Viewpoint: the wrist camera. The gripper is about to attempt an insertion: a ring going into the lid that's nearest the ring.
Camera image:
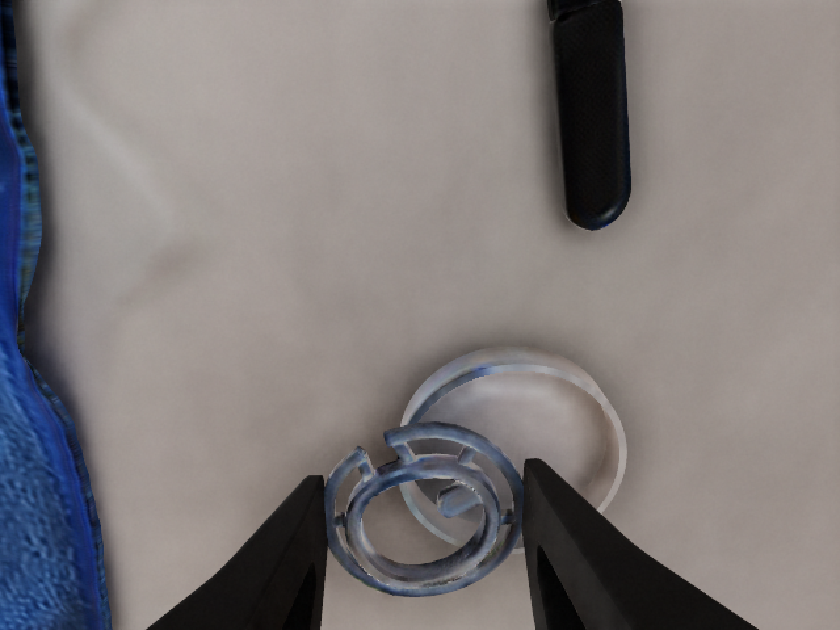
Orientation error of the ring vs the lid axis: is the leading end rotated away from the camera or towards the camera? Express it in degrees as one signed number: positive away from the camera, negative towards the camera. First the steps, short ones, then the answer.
Leading end at [420, 509]
10 mm back along its center line: [420, 548]
If it were straight, that would be at [421, 549]
The difference has a component of 0.6 px towards the camera
At about 4.46 px/mm, that's 0.6 / 4.46 = 0.1 mm
Its rear end leans asin(0.1 / 10) = 1° that way, so its leading end points away from the camera
=> 1
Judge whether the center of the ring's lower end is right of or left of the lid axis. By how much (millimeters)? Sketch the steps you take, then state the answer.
Leading end at [420, 509], lid at [511, 466]
Gap along the axis ≈ 11.4 mm
Pushed straight in, it lands at [419, 471]
Its miss has a component of 92.5 px left
Scale that way ≈ 4.84 px/mm
Offset = 92.5 / 4.84 = 19.1 mm
=> Left, 19.1 mm
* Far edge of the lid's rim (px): [520, 548]
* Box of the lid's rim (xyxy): [403, 371, 618, 549]
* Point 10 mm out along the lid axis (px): [520, 498]
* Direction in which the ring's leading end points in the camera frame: [-0.01, -0.38, 0.93]
